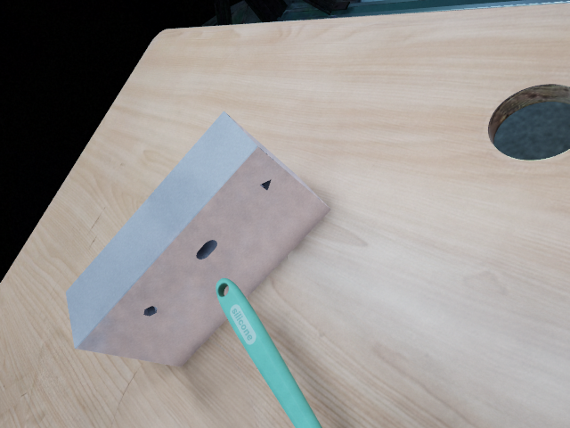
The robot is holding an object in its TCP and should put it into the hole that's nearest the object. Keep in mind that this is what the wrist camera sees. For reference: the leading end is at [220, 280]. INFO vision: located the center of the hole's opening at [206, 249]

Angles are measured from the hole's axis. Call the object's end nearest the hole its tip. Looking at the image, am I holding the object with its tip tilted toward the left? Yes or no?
Yes

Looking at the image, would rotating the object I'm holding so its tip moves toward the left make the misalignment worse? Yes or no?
Yes

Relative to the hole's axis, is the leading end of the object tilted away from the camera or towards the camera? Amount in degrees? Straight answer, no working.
6° towards

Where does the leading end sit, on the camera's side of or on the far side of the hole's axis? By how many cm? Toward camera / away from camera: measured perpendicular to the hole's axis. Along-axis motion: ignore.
0.18 cm to the camera's side

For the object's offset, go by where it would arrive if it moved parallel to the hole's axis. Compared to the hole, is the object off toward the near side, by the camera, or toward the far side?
Toward the near side, 1.8 mm.

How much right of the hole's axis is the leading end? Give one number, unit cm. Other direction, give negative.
-0.19
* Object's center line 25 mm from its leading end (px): [240, 314]
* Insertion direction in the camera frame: [-0.48, -0.56, 0.68]
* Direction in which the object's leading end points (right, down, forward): [-0.52, -0.61, 0.60]
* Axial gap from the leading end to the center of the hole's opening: 2.85 cm
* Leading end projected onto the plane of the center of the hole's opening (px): [203, 249]
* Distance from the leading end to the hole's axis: 0.26 cm
